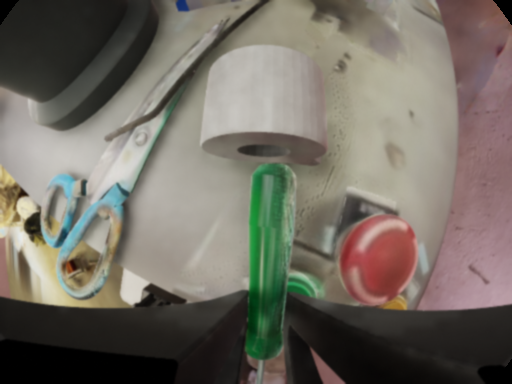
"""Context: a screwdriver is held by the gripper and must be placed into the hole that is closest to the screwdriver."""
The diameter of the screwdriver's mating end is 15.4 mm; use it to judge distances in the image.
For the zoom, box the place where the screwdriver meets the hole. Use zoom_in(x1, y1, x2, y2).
zoom_in(130, 100, 400, 370)
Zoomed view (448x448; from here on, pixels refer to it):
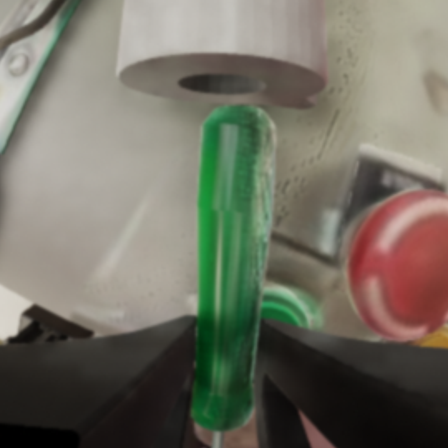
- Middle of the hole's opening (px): (221, 85)
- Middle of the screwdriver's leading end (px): (239, 106)
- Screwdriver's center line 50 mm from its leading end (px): (226, 338)
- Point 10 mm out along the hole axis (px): (220, 132)
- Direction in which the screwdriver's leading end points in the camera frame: [0.05, -1.00, 0.03]
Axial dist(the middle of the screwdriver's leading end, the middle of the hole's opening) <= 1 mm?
No
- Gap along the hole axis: 4.6 mm
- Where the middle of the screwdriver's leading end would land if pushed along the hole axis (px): (240, 84)
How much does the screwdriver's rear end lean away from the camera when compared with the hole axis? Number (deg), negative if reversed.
0
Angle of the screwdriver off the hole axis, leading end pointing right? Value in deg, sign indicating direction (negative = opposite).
0
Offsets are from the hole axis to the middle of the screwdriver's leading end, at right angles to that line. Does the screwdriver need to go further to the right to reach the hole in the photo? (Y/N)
N
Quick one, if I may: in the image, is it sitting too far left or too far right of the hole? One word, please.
right
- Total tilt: 0°
